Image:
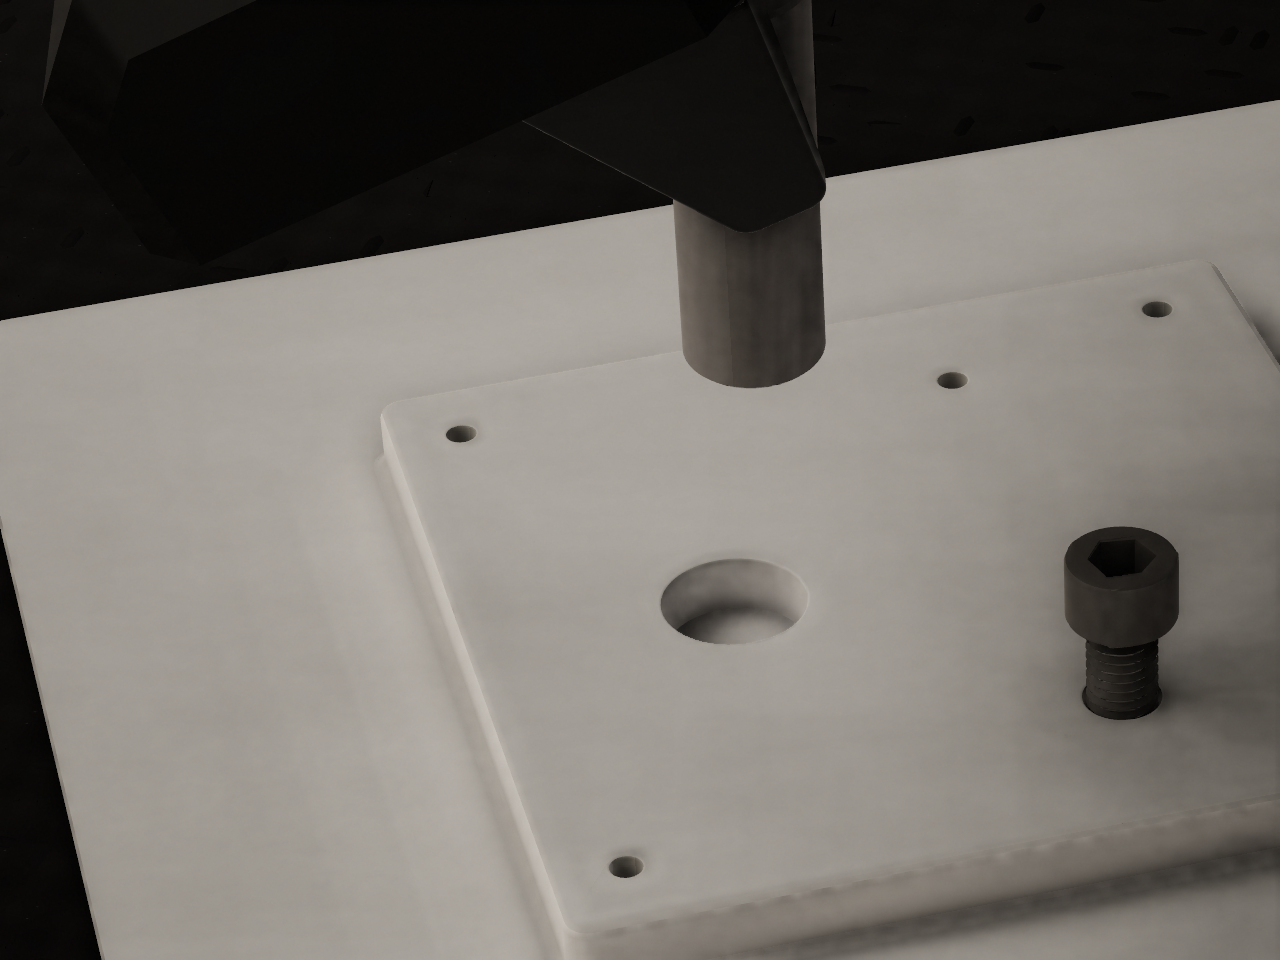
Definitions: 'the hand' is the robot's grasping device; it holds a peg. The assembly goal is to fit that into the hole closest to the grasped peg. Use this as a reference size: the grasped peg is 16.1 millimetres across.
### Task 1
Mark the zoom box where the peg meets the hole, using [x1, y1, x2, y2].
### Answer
[420, 200, 1130, 910]
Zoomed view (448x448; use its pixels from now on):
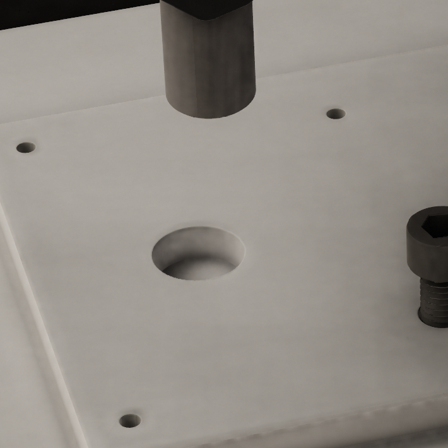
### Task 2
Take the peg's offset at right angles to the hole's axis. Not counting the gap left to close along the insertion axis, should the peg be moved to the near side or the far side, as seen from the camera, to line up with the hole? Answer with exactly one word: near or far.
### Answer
far
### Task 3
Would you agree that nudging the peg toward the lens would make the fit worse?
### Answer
Yes
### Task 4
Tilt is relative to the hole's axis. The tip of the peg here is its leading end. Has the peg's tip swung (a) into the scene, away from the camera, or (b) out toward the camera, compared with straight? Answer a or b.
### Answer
a
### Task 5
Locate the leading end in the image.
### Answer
[210, 93]
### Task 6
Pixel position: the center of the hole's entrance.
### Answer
[198, 252]
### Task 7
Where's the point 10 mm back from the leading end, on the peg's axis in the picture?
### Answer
[208, 47]
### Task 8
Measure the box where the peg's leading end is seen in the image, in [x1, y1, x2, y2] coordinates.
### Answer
[165, 66, 256, 120]
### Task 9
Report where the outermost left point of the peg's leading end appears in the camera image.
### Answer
[165, 95]
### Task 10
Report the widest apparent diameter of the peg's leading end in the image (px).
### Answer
90
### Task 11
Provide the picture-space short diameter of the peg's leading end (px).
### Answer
54
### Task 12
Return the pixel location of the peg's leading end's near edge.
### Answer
[212, 120]
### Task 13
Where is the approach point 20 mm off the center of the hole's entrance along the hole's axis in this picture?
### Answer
[193, 163]
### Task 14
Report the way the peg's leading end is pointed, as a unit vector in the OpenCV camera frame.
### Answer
[0.06, 0.78, 0.62]
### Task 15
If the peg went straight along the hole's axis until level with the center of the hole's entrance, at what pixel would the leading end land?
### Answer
[220, 271]
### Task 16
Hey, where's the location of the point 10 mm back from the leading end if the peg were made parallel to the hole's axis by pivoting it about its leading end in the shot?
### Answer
[208, 45]
